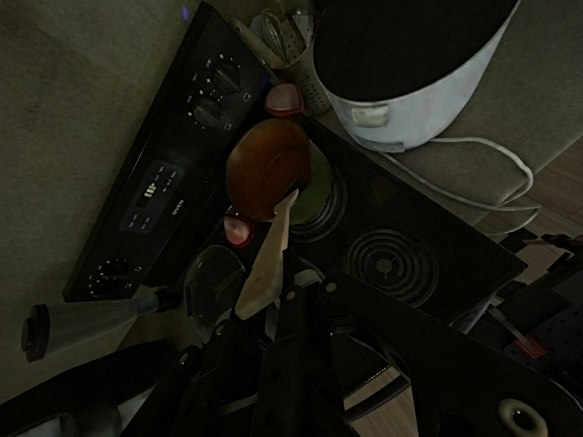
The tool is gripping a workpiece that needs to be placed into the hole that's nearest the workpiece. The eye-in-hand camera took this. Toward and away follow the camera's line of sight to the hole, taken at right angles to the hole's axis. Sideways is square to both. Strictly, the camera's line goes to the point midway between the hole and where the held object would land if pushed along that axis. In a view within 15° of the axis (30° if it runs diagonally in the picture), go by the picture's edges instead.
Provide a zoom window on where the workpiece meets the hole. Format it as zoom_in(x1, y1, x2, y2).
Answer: zoom_in(210, 140, 340, 270)
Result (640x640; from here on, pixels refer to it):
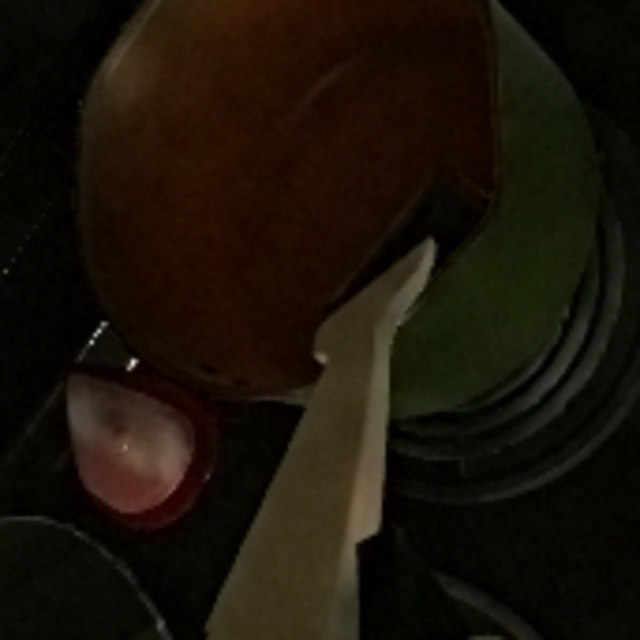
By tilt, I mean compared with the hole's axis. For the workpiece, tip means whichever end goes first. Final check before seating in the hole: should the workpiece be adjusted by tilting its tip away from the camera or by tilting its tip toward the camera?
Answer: It should be adjusted by tilting its tip 10° toward the camera.
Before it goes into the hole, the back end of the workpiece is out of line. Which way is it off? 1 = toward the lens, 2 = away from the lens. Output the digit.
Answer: 1
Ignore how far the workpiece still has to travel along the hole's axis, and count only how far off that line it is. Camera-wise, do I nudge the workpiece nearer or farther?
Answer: farther
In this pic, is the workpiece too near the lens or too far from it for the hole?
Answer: Too near
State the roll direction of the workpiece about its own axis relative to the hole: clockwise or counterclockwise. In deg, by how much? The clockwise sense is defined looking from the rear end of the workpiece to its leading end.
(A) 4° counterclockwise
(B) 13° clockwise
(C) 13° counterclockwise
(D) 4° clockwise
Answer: B
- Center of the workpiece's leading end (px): (379, 279)
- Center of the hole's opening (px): (390, 254)
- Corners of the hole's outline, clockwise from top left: (425, 203), (433, 209), (357, 302), (349, 296)
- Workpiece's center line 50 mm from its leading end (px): (372, 303)
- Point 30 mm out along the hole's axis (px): (382, 275)
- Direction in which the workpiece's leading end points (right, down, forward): [0.03, -0.28, 0.96]
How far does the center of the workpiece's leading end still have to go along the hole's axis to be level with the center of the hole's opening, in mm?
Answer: Can't tell exactly at this size: probably 24 to 67 mm. A closer look would settle it.
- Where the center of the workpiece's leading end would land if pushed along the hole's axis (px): (393, 245)
